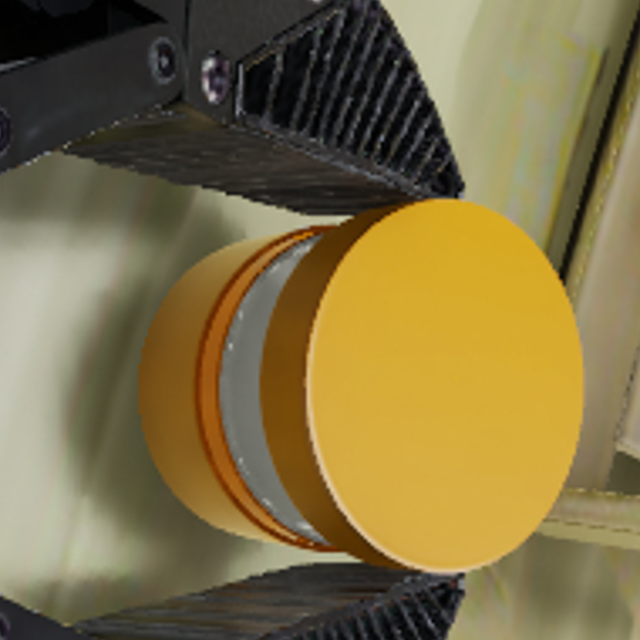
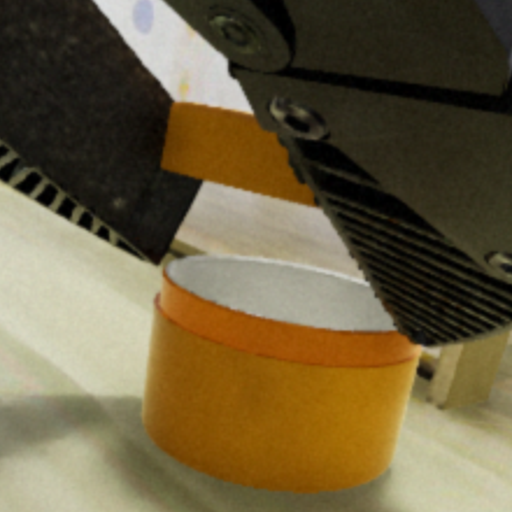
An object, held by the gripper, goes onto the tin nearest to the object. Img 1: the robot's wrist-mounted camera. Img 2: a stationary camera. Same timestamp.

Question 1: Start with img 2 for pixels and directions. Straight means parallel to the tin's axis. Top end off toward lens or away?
away
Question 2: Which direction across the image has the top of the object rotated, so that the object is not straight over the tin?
Right
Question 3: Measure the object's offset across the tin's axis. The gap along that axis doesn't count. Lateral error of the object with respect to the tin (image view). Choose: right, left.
Left
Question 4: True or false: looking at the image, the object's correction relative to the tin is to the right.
True
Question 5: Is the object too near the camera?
Yes
